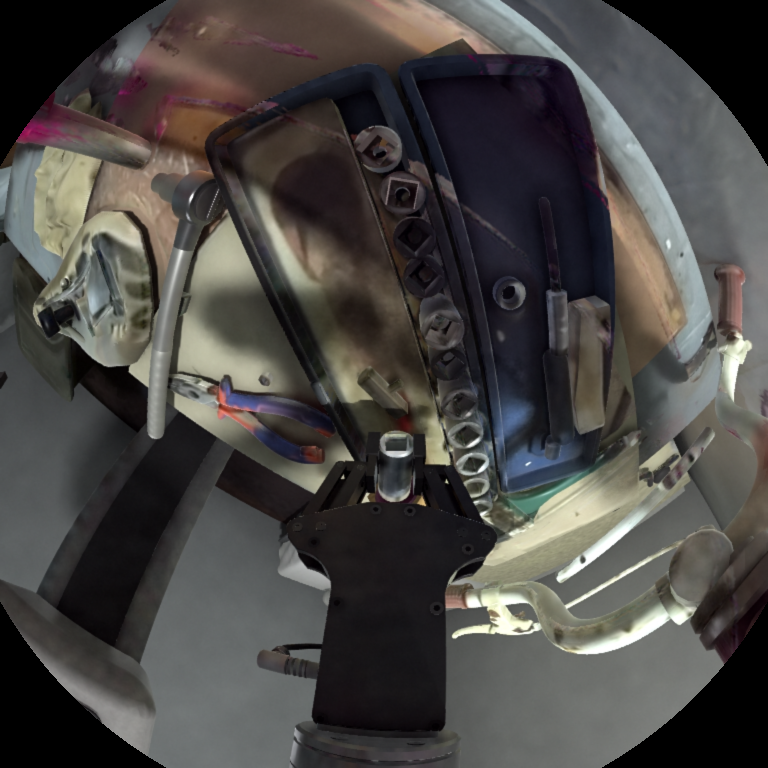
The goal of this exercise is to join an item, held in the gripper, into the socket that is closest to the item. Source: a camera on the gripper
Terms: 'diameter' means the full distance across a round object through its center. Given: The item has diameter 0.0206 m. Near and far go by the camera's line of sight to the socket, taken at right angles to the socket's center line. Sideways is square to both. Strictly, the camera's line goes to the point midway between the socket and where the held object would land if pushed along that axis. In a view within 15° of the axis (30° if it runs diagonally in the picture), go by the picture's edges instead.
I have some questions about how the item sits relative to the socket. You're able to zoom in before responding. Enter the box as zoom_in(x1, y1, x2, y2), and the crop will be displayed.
zoom_in(300, 410, 420, 530)
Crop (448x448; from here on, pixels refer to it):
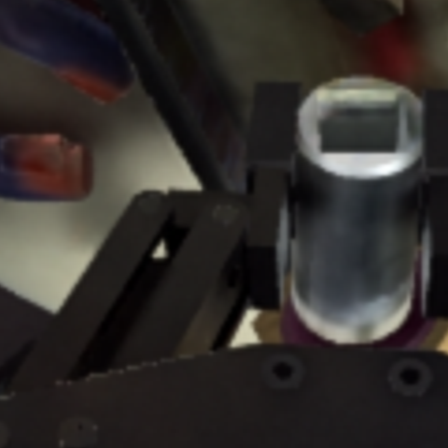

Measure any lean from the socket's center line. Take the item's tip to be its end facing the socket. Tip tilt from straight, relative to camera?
12° away from the camera.

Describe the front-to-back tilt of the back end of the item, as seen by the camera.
Leaning toward the camera

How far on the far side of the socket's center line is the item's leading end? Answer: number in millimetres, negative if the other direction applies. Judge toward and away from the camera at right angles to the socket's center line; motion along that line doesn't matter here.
-0.2

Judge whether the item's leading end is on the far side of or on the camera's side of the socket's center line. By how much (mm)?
Camera's side, 0.2 mm

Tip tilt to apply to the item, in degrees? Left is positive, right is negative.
-19°

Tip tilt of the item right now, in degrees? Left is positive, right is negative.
+19°

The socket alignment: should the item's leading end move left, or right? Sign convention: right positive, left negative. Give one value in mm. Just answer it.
0.3
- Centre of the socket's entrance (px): x=360, y=307
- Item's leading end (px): x=351, y=297
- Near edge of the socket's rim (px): x=391, y=357
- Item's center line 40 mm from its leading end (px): x=360, y=144
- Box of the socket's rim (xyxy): [290, 248, 432, 371]
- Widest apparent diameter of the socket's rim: 150 px
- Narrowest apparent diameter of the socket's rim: 111 px
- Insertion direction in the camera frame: [0.37, 0.79, 0.50]
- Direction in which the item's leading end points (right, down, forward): [-0.01, 0.82, 0.57]
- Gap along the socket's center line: 3.9 mm
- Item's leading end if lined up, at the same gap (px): x=352, y=295
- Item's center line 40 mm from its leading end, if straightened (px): x=260, y=149
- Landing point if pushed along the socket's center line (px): x=359, y=309
